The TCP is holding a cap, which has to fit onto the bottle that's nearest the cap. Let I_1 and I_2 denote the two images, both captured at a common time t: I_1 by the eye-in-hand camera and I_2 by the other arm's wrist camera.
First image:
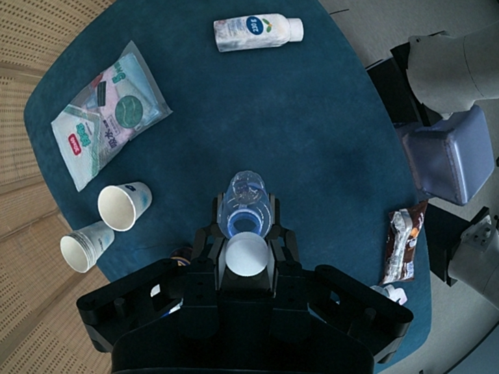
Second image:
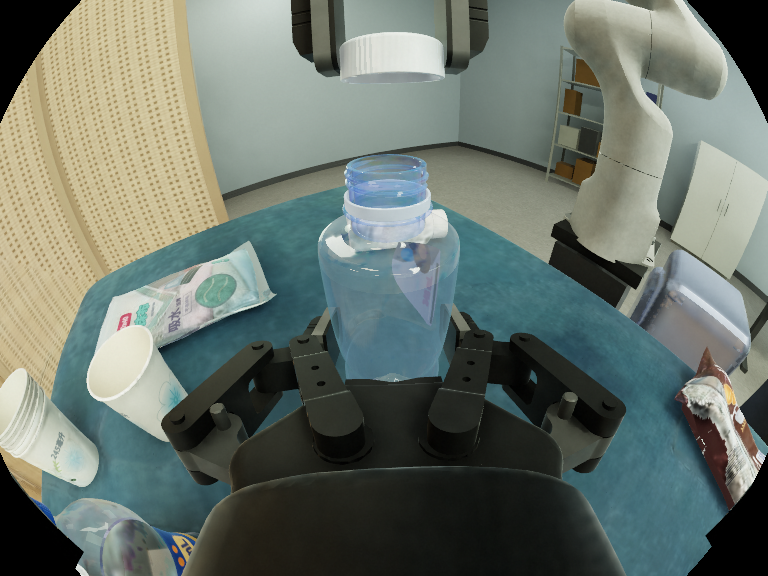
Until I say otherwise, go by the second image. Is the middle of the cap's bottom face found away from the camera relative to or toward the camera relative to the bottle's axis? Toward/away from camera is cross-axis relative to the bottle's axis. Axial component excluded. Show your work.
The second image: leading end at (392, 78), bottle at (386, 162)
The first image: leading end at (247, 251), bottle at (244, 231)
Let g be the gap along the axis, d the offset away from the second image's camera, and s the offset to the right in the second image
s ≈ 2.9 mm
In the second image it looks 27.5 mm out along the axis: 0.97 g + 0.25 d = 27.5
In the first image it looks 14.8 mm out along the axis: 0.41 g - 0.91 d - 0.03 s = 14.8
Solving: g = 29.2 mm, d = -3.2 mm
Answer: Toward
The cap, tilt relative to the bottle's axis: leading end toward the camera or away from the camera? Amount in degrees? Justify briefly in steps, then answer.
If it were straight, the cap would be seen about 92° from end-on
It's seen about 97° from end-on
Its back end leans 97 - 92 = 5° away from the camera, so its leading end points toward the camera
Answer: 5° toward
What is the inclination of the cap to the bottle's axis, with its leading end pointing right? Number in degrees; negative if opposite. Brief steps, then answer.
Leading end at (392, 78)
10 mm back along its center line: (391, 49)
If it were straight, that would be at (391, 48)
The difference has a component of 0.3 px left
At about 3.33 px/mm, that's 0.3 / 3.33 = 0.1 mm
Its back end leans asin(0.1 / 10) = 1° that way, so its leading end points right
Answer: 1
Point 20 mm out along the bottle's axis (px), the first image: (243, 241)
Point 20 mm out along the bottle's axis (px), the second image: (384, 105)
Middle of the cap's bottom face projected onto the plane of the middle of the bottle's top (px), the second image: (394, 164)
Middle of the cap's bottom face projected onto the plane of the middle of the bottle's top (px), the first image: (247, 234)
